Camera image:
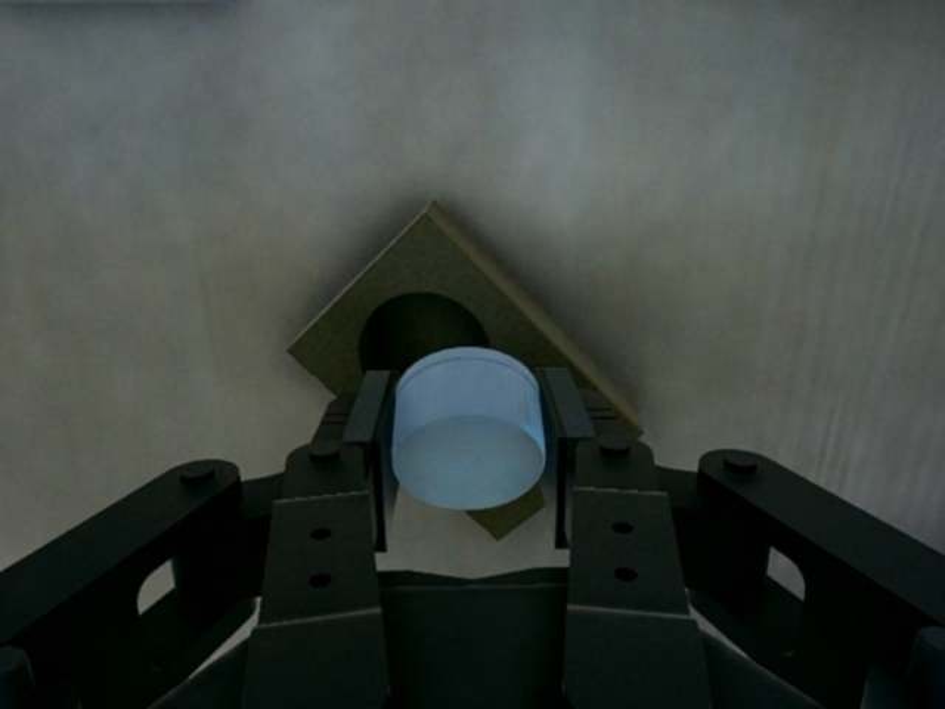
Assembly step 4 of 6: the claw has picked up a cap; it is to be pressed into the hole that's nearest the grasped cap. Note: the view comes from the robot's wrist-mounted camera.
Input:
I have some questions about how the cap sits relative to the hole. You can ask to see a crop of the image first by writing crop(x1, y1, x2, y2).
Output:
crop(310, 200, 720, 610)
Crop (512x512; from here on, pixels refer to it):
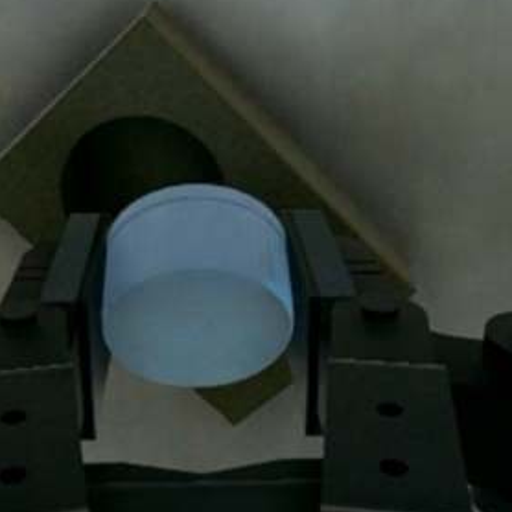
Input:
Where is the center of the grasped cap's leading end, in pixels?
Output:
(196, 250)
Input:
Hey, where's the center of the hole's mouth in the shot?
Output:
(142, 194)
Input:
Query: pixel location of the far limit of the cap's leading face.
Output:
(172, 306)
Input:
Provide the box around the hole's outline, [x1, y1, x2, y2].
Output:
[59, 115, 226, 269]
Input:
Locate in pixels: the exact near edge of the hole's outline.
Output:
(163, 118)
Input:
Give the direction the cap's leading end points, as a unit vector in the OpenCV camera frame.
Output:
[-0.02, -0.68, 0.74]
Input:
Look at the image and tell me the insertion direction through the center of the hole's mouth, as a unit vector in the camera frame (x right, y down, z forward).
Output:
[0.09, -0.40, 0.91]
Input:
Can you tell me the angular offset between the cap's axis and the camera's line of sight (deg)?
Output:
46.2°
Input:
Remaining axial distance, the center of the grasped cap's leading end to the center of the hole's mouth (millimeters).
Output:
23 mm
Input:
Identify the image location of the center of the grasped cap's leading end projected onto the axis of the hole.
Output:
(121, 249)
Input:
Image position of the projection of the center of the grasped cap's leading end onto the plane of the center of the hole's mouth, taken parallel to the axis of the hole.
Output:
(208, 195)
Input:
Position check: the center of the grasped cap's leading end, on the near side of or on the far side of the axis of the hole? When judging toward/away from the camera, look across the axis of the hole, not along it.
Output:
near side
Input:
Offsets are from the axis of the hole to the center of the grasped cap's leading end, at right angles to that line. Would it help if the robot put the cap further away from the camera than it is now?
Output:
Yes
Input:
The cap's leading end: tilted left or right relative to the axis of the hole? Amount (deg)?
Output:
left, 10.8°
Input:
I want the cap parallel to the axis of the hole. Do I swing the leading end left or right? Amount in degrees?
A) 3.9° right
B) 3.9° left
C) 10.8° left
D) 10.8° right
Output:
D
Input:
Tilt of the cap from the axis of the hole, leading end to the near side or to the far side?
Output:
near side
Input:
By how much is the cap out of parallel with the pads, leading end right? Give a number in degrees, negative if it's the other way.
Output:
0.2
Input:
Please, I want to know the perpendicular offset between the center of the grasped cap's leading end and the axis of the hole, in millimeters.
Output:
13 mm
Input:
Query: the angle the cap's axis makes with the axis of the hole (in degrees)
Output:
20.0°
